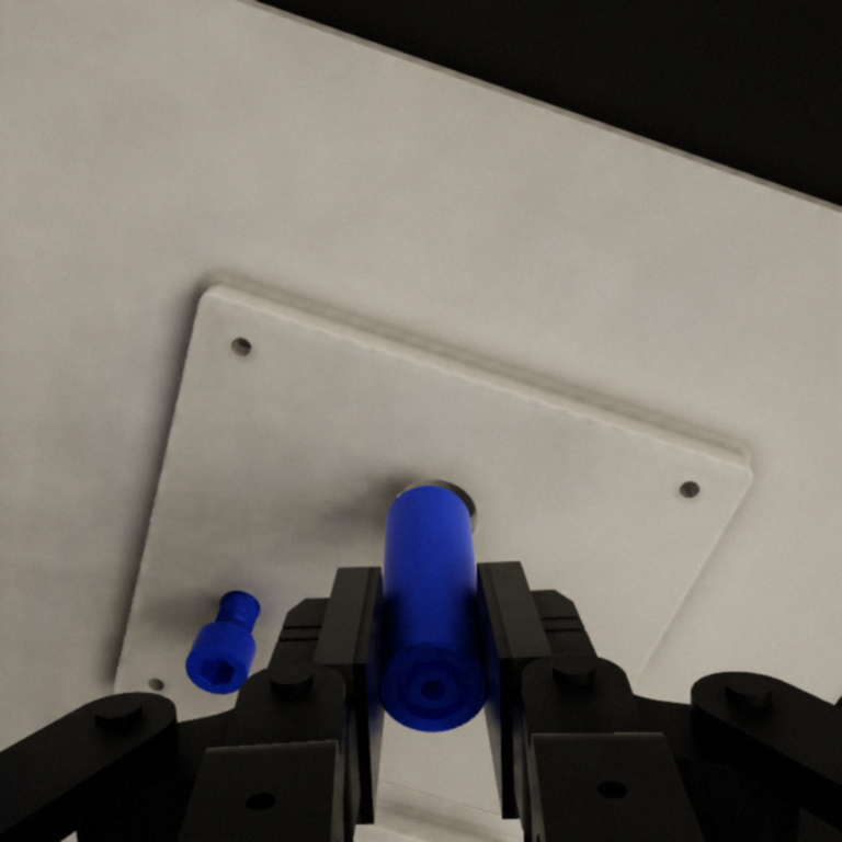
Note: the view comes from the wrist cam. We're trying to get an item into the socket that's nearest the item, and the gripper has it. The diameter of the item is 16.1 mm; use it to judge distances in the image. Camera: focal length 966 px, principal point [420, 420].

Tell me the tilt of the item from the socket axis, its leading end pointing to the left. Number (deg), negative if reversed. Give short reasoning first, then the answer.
Leading end at [428, 522]
30 mm back along its center line: [430, 613]
If it were straight, that would be at [414, 625]
The difference has a component of 14.3 px to the right
At about 6.15 px/mm, that's 14.3 / 6.15 = 2.3 mm
Its tail end leans asin(2.3 / 30) = 4° that way, so its leading end points to the left
Final answer: 4
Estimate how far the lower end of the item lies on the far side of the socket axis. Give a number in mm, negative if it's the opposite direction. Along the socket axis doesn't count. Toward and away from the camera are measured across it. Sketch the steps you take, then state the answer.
Leading end at [428, 522], socket at [434, 516]
Gap along the axis ≈ 10.1 mm
Pushed straight in, it lands at [431, 493]
Its miss has a component of 22.3 px nearer to the camera
Scale that way ≈ 4.17 px/mm
Offset = 22.3 / 4.17 = 5.3 mm
Final answer: -5.3
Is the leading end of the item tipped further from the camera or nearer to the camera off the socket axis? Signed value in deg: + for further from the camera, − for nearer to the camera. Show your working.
Leading end at [428, 522]
30 mm back along its center line: [430, 613]
If it were straight, that would be at [414, 625]
The difference has a component of 13.6 px nearer to the camera
At about 4.81 px/mm, that's 13.6 / 4.81 = 2.8 mm
Its tail end leans asin(2.8 / 30) = 5° that way, so its leading end points further from the camera
Final answer: 5
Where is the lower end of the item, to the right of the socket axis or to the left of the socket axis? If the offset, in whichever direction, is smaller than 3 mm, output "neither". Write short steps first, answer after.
Leading end at [428, 522], socket at [434, 516]
Gap along the axis ≈ 10.1 mm
Pushed straight in, it lands at [431, 493]
Its miss has a component of 5.0 px to the left
Scale that way ≈ 4.97 px/mm
Offset = 5.0 / 4.97 = 1.0 mm
Final answer: neither
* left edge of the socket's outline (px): [391, 511]
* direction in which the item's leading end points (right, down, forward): [-0.01, -0.39, 0.92]
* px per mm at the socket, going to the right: 4.9
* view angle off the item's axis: 29°
